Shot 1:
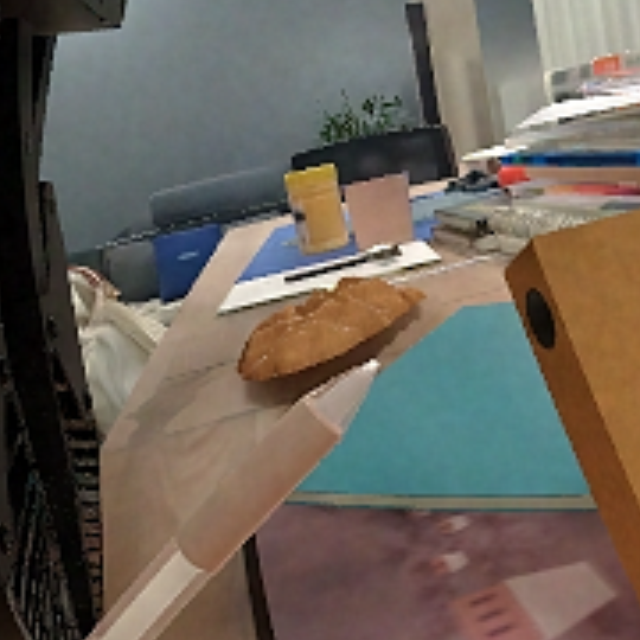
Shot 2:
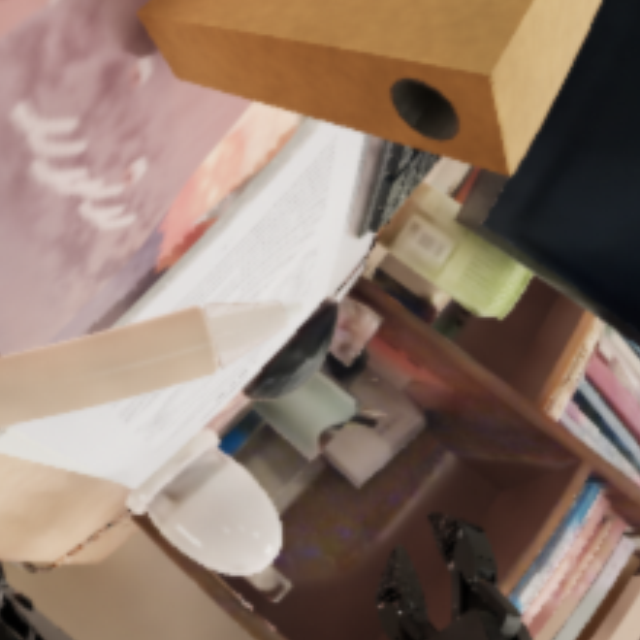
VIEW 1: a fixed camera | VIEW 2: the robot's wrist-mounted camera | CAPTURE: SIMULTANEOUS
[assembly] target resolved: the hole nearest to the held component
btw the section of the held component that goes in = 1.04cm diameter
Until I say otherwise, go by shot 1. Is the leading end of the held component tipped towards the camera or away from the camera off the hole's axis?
towards
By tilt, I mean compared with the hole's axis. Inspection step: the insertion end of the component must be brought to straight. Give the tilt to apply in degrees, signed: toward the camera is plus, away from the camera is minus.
-13°
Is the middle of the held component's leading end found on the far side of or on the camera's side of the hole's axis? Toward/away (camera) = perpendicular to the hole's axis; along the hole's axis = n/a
camera's side
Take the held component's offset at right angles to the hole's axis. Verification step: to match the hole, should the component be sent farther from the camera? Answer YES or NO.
YES
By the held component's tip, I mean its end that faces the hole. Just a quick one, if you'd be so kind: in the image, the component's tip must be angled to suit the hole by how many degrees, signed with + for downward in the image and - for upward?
+27°
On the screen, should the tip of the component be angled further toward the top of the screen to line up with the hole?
No
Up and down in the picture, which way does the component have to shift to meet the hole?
Down
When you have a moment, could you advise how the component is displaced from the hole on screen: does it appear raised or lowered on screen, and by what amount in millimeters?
Raised, 1.6 mm
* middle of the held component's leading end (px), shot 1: (376, 362)
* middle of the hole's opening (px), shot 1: (540, 319)
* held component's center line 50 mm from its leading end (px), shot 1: (198, 550)
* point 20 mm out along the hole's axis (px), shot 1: (449, 348)
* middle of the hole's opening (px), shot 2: (424, 110)
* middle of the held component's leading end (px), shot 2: (301, 307)
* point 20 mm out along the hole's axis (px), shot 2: (352, 204)
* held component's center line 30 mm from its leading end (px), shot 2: (96, 370)
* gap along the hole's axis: 35.2 mm
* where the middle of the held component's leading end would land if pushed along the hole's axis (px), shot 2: (435, 135)
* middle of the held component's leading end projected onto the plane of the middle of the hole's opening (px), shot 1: (547, 308)
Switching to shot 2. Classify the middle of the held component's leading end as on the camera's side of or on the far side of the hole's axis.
far side
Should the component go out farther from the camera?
No
